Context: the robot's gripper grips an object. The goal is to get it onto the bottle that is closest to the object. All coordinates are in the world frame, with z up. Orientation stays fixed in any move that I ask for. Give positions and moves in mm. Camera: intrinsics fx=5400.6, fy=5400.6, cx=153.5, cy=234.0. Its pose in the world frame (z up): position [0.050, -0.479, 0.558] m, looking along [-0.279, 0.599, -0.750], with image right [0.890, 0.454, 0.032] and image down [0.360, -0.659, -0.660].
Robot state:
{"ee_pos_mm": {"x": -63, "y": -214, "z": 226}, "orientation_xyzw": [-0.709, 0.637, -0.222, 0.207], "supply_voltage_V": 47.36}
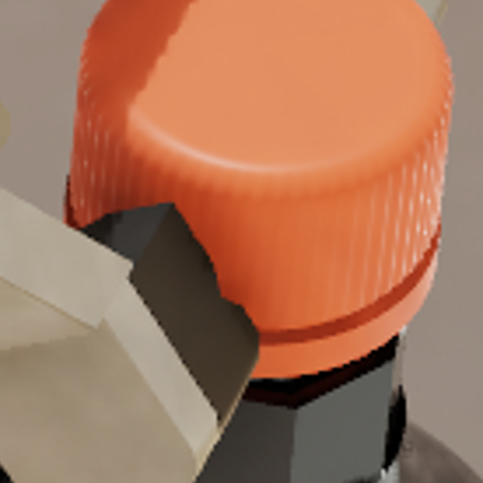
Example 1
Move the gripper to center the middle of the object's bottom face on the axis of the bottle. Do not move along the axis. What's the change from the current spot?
{"x": 2, "y": -2, "z": 0}
